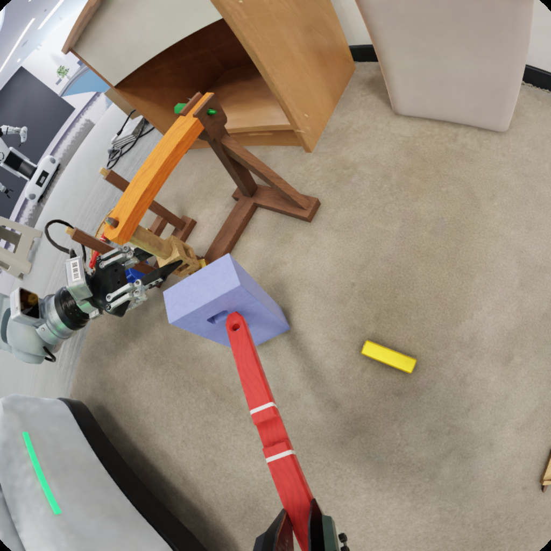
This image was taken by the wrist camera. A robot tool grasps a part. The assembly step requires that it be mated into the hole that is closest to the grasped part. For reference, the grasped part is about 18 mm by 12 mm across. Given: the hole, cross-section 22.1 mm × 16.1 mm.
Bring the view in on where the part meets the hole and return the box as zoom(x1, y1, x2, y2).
zoom(180, 280, 290, 390)
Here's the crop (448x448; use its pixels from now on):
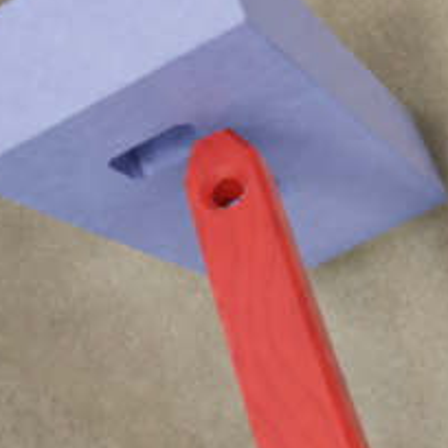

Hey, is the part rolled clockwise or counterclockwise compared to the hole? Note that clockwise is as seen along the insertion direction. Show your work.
Across its leading end, its midline runs from [198, 154] to [239, 136]
Matched to the hole, that would run from [199, 156] to [237, 134]
So it's rolled about 7° clockwise
So: clockwise

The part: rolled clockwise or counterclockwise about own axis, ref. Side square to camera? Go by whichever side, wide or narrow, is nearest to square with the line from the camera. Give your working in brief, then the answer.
Across its leading end, its midline runs from [198, 154] to [239, 136]
Square to the camera, that would run from [196, 151] to [240, 139]
So it's rolled about 14° counterclockwise
So: counterclockwise

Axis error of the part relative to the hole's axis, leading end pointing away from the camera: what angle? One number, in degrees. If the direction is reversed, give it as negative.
16

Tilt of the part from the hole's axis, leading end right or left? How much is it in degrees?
right, 3°

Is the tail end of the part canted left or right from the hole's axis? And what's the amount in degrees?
left, 3°

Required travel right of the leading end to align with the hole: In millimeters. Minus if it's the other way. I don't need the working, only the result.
-13.2

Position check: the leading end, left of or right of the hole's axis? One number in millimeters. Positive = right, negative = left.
13.2

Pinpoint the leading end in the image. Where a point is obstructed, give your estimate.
[218, 145]

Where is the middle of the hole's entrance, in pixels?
[160, 152]

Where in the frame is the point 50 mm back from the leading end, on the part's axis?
[273, 325]

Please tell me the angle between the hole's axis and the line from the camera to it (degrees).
64°

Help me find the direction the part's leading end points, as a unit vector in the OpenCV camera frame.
[-0.32, -0.61, 0.72]

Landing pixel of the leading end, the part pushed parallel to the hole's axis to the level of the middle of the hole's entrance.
[213, 130]

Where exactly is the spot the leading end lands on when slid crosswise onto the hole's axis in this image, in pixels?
[165, 167]
